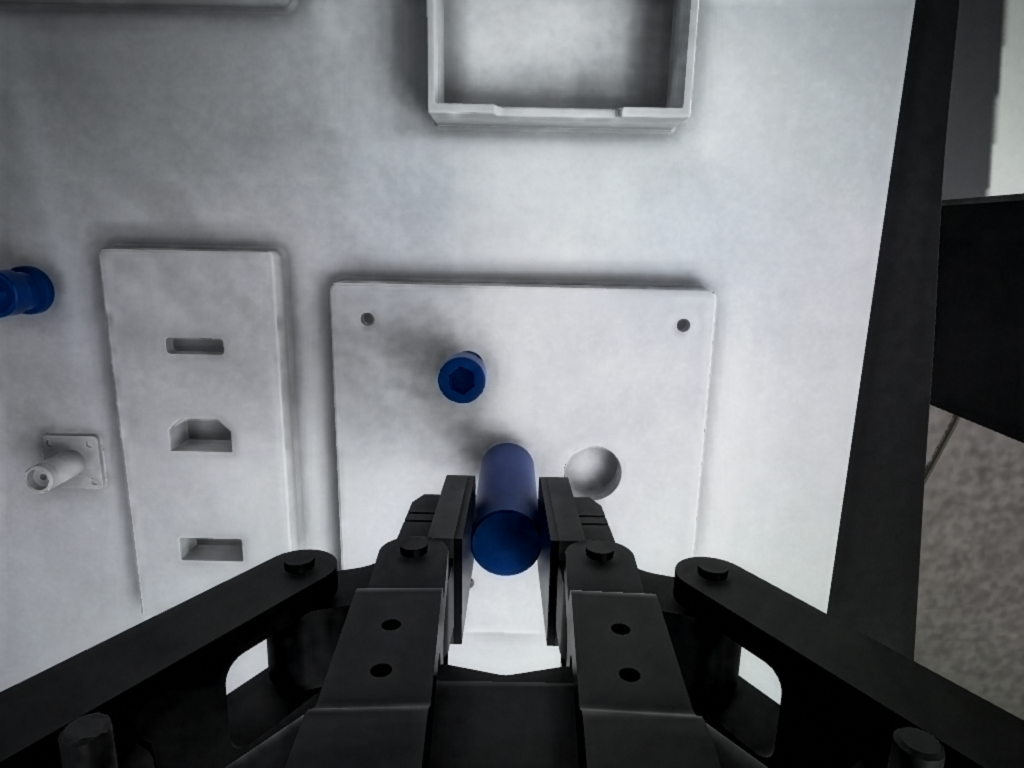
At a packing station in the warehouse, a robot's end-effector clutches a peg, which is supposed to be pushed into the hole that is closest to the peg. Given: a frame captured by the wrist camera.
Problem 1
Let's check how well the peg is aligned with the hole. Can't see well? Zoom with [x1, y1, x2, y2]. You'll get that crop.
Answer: [300, 260, 670, 630]
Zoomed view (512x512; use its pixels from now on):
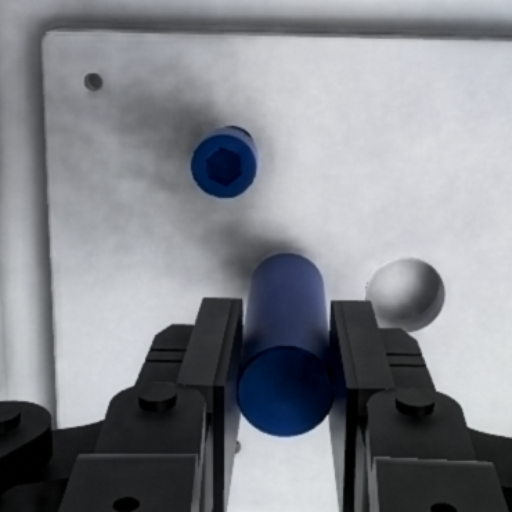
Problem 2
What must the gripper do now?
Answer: Shift the peg 25.1 mm right and 6.2 mm away from the camera. Then push it straight in.
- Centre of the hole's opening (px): [404, 295]
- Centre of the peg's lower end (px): [286, 288]
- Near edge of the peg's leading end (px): [281, 252]
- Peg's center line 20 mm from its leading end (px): [286, 323]
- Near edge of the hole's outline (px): [400, 257]
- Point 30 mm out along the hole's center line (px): [422, 353]
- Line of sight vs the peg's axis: 20.0°
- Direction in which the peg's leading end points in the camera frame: [0.00, -0.22, 0.98]
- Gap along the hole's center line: 3.1 mm
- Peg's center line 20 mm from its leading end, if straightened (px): [284, 324]
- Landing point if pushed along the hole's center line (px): [287, 283]
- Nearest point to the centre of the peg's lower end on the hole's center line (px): [406, 300]
